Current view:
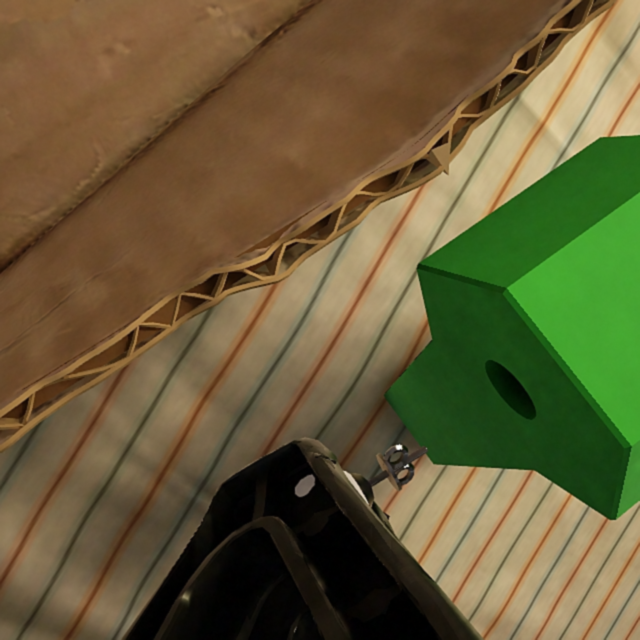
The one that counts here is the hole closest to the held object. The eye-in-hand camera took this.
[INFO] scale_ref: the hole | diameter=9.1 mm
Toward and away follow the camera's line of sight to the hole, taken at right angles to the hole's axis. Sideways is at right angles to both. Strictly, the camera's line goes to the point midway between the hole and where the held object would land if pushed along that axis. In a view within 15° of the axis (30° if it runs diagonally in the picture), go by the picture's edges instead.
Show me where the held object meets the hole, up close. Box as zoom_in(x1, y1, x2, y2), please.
zoom_in(330, 270, 630, 570)
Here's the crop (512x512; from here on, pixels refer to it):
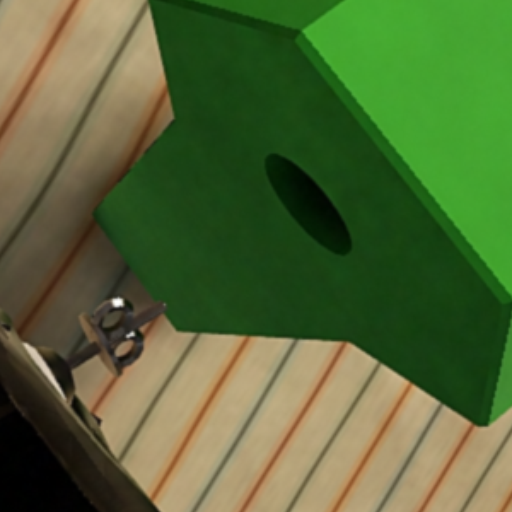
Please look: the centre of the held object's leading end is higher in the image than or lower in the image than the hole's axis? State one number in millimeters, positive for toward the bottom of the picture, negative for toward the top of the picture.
-0.4
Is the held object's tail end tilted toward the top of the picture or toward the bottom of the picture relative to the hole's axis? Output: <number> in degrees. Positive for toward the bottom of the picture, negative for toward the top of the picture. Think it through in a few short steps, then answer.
Leading end at [166, 303]
10 mm back along its center line: [41, 382]
If it were straight, that would be at [47, 392]
The difference has a component of 12.5 px toward the top of the picture
At about 15.52 px/mm, that's 12.5 / 15.52 = 0.8 mm
Its tail end leans asin(0.8 / 10) = 5° that way, so its leading end points toward the bottom of the picture
=> -5
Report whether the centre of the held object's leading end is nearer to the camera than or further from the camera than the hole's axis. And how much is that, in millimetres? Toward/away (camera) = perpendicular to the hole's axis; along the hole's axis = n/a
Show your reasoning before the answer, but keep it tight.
Leading end at [166, 303], hole at [306, 204]
Gap along the axis ≈ 13.5 mm
Pushed straight in, it lands at [318, 189]
Its miss has a component of 18.1 px nearer to the camera
Scale that way ≈ 4.66 px/mm
Offset = 18.1 / 4.66 = 3.9 mm
=> 3.9 mm nearer
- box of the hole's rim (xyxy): [265, 153, 351, 255]
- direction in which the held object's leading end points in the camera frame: [0.86, -0.49, 0.17]
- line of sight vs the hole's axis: 71°
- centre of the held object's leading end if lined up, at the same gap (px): [161, 314]
